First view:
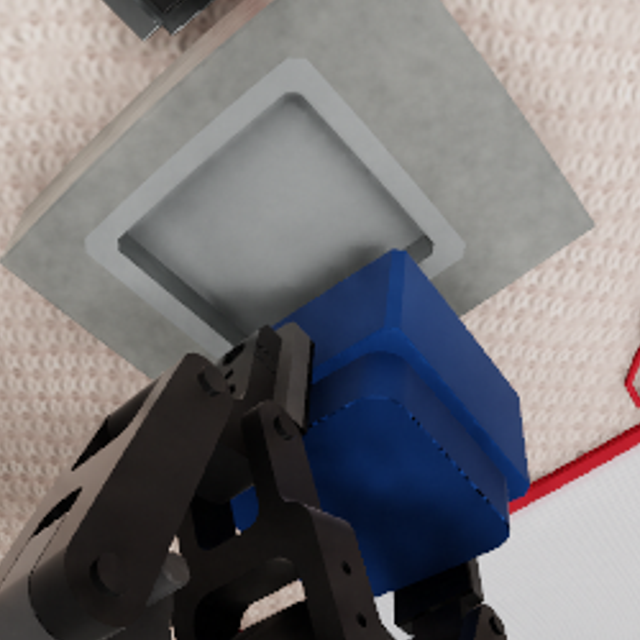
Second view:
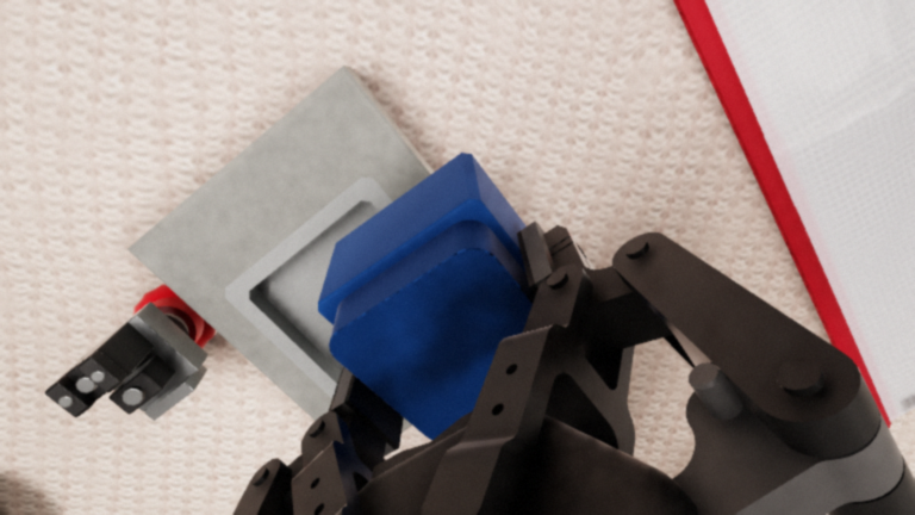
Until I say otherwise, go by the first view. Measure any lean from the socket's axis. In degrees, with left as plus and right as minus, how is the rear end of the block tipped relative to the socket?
+12°

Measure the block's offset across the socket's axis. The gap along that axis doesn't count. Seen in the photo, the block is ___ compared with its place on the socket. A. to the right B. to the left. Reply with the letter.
A

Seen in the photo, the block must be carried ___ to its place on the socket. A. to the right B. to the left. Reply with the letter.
B

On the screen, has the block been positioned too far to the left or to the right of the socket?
It has been positioned too far to the right.

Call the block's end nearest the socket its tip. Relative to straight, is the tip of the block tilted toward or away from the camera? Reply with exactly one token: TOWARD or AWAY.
AWAY

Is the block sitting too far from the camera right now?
Yes

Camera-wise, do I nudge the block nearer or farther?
nearer
